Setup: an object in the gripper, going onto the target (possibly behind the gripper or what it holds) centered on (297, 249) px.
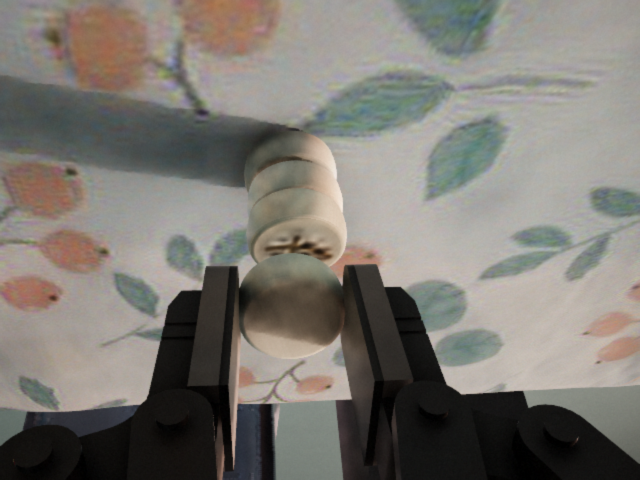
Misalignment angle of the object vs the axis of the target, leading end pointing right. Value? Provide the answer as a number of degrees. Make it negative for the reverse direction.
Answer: -1.1
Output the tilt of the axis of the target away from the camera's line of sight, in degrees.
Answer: 52.0
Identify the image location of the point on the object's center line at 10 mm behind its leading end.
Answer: [292, 321]
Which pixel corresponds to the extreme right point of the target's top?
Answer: [346, 246]
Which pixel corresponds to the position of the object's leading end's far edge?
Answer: [293, 332]
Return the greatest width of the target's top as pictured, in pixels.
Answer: 97
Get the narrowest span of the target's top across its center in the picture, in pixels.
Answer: 60
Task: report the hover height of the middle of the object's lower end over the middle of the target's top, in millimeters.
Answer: 11.4
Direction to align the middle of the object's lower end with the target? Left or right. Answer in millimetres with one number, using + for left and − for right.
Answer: -2.5
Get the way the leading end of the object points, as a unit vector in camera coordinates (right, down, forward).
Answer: [-0.09, -0.53, 0.84]
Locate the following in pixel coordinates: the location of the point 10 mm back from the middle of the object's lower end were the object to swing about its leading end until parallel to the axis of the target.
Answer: [292, 330]
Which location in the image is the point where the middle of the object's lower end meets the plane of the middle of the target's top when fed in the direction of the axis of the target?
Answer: [288, 255]
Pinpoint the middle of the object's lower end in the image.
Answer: [290, 293]
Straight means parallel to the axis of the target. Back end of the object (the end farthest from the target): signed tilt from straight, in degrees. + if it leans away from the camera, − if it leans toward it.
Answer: -18.8°
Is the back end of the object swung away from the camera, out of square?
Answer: No
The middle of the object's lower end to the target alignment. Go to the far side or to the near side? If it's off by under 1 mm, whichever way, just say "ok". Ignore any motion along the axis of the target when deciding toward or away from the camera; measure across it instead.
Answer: Near side
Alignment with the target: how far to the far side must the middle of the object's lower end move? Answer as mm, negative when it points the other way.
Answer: -1.9
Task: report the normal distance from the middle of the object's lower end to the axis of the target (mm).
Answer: 3.1
